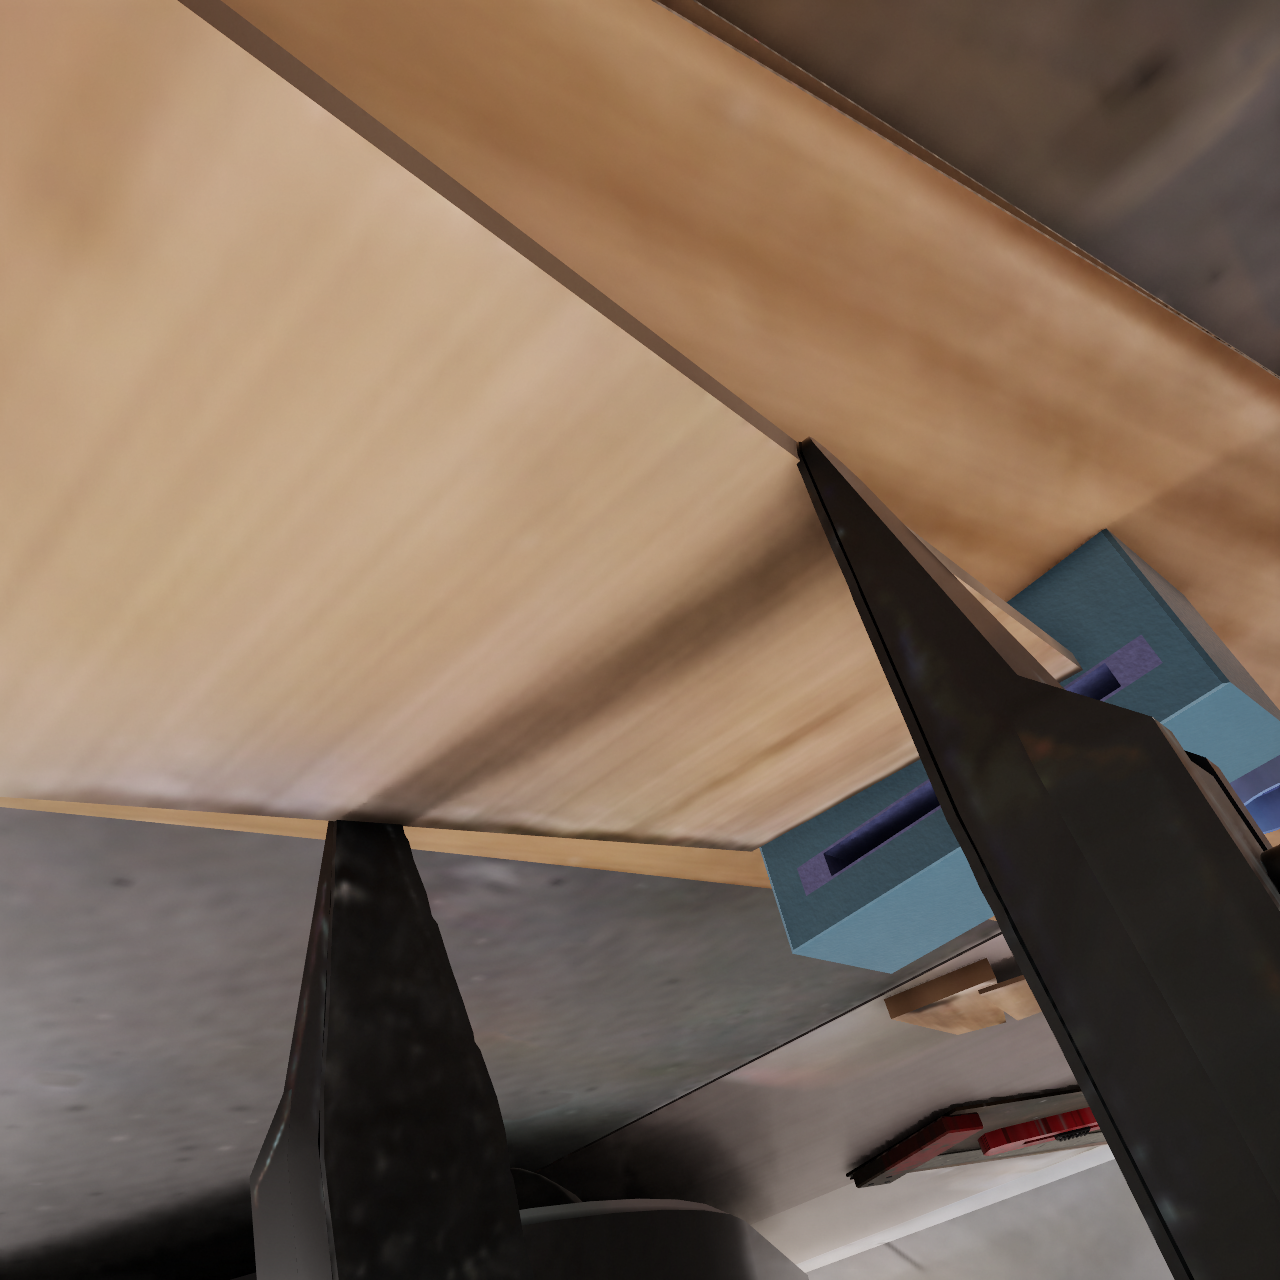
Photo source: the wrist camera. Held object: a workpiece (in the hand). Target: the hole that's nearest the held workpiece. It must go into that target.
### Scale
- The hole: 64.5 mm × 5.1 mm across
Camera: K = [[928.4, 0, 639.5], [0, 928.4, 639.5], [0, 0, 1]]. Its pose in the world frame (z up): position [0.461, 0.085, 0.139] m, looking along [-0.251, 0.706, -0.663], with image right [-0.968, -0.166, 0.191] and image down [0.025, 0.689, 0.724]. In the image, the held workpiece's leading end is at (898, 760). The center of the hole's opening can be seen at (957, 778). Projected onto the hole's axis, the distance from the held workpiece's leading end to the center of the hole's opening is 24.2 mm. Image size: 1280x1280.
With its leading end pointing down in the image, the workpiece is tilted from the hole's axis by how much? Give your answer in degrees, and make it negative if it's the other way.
-3
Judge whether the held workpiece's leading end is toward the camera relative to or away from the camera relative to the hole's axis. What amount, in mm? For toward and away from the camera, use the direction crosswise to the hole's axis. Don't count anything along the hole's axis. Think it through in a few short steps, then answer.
Leading end at (898, 760), hole at (957, 778)
Gap along the axis ≈ 24.2 mm
Pushed straight in, it lands at (979, 795)
Its miss has a component of 27.0 px toward the camera
Scale that way ≈ 4.96 px/mm
Offset = 27.0 / 4.96 = 5.4 mm
=> 5.4 mm toward
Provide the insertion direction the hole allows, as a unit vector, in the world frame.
[-0.86, 0.51, 0.00]
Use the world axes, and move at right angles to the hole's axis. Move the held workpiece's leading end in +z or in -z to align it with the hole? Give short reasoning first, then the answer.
Move down in the image ≈ -1.2 mm, along [0.41, 0.69, 0.59]
Move away from the camera ≈ 5.4 mm, along [0.30, 0.51, -0.81]
z: -1.2 × 0.59 + 5.4 × -0.81 = -5.1 mm
=> -z
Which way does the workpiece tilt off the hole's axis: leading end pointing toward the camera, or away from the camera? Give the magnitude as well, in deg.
14° away
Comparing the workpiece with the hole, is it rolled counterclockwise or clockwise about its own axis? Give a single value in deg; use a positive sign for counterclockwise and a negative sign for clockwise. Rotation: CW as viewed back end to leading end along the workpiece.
-3
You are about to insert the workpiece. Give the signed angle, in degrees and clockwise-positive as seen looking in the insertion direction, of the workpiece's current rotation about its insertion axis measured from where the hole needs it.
+3°
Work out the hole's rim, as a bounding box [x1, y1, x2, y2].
[823, 662, 1121, 876]
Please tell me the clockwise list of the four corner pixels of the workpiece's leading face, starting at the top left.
(746, 836), (1072, 653), (1083, 669), (752, 851)
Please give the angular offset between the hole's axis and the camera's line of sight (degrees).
35
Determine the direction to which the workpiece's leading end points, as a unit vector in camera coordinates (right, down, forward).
[0.61, 0.22, 0.76]
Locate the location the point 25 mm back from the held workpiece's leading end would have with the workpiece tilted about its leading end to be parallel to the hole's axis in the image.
(798, 717)
